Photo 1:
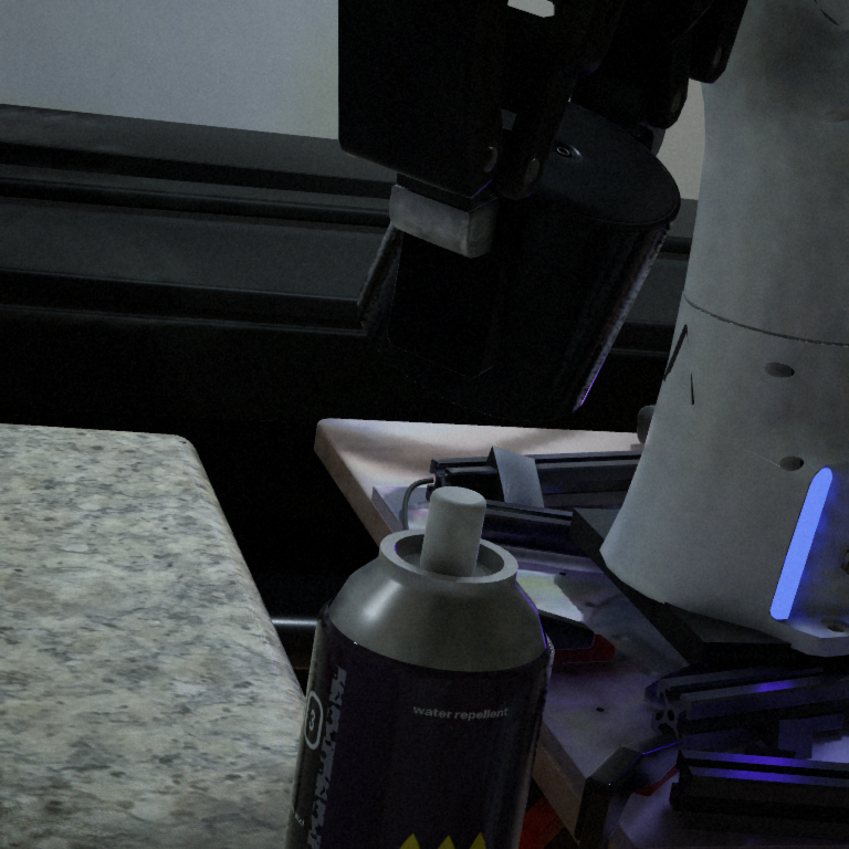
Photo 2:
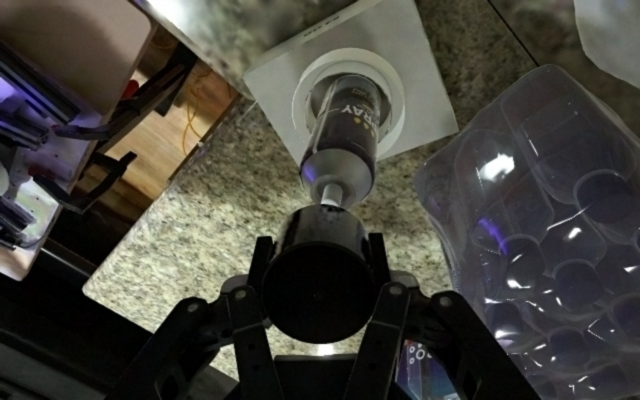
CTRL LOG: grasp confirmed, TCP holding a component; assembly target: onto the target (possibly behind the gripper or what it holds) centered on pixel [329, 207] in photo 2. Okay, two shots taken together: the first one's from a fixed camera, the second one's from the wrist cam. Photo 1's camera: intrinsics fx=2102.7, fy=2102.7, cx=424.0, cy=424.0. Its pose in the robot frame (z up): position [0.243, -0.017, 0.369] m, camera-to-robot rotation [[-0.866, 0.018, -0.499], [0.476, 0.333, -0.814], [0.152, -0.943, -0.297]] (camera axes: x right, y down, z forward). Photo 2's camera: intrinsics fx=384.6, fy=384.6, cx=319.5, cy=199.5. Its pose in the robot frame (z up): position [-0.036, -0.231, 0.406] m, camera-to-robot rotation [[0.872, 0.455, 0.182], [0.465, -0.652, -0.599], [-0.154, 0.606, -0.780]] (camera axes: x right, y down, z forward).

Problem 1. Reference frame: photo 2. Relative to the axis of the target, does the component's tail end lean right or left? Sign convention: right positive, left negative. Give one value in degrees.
3
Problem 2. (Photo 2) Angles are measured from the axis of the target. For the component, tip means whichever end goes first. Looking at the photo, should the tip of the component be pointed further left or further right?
It should be pointed further right.
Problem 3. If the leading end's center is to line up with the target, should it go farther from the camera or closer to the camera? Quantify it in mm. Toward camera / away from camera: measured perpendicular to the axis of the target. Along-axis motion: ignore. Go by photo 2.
Closer, 2 mm
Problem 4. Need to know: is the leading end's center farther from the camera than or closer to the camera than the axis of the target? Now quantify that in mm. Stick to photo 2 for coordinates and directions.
Farther, 2 mm
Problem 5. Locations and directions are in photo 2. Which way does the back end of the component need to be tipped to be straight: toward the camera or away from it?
The back end needs to be tipped away from the camera.
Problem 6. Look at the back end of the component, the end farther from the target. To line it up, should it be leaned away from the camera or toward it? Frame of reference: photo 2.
Away
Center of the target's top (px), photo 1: [459, 494]
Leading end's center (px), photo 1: [473, 342]
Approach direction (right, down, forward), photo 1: [-0.15, 0.94, 0.30]
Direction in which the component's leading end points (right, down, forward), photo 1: [-0.36, 0.77, 0.53]
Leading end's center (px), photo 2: [322, 248]
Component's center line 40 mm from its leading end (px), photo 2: [319, 287]
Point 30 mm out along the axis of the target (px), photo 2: [322, 241]
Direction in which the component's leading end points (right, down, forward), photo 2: [0.04, -0.32, 0.95]
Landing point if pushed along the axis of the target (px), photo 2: [330, 210]
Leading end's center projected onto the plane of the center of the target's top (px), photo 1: [449, 490]
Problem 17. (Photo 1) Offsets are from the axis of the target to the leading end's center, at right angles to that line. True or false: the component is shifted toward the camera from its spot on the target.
False
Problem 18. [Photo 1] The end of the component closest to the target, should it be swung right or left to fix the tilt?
It should be swung right.
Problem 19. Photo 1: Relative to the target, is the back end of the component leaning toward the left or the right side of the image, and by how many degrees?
Toward the right side, 14 degrees
